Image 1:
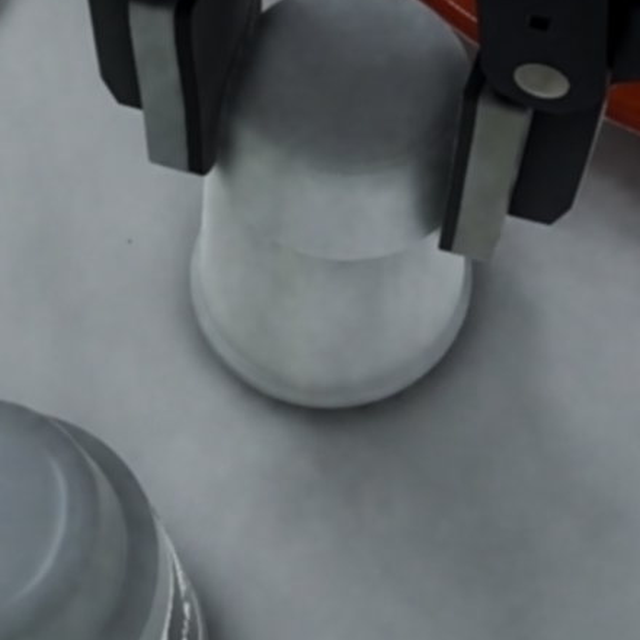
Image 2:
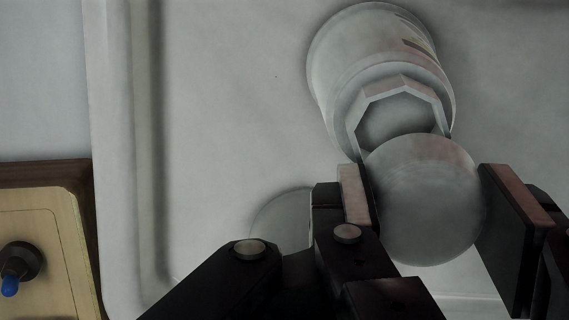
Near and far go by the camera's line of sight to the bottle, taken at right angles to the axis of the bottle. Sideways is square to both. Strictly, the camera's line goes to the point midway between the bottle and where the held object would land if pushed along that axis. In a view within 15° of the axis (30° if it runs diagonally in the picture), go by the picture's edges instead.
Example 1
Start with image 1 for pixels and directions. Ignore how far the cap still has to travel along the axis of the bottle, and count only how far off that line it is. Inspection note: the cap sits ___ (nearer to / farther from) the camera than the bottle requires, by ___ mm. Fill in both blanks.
Nearer to, 14 mm
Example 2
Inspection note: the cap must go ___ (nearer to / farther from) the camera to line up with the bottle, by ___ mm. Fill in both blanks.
Farther from, 14 mm
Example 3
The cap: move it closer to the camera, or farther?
Farther
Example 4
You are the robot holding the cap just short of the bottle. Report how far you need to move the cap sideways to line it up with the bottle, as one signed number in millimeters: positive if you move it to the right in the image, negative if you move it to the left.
-1 mm
